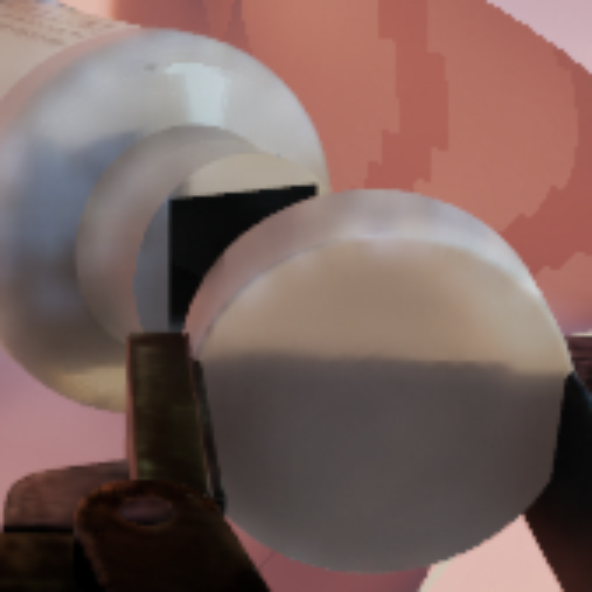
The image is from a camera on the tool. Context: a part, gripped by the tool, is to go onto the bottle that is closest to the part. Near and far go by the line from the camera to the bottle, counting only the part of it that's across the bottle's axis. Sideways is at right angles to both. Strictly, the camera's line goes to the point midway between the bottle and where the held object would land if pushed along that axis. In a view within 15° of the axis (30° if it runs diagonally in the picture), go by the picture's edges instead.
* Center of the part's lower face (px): (362,358)
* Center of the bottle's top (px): (244,271)
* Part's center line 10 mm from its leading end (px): (374,402)
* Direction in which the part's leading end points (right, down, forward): [0.08, -0.39, 0.92]
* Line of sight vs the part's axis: 28 degrees
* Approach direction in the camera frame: [-0.36, -0.23, 0.90]
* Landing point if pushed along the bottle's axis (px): (218,282)
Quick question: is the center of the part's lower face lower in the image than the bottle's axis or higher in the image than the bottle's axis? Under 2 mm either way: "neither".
Lower
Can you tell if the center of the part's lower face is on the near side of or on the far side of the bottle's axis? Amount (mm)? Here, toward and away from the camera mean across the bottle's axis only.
2.7 mm to the near side
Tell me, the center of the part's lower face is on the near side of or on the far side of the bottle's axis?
Near side
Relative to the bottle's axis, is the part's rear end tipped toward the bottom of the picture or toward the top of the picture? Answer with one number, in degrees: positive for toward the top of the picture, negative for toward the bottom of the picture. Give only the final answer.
-20
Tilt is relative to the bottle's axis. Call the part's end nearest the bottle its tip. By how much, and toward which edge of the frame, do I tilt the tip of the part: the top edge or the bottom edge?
20° toward the bottom edge
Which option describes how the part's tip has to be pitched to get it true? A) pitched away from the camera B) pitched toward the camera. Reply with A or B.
B
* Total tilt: 27 degrees
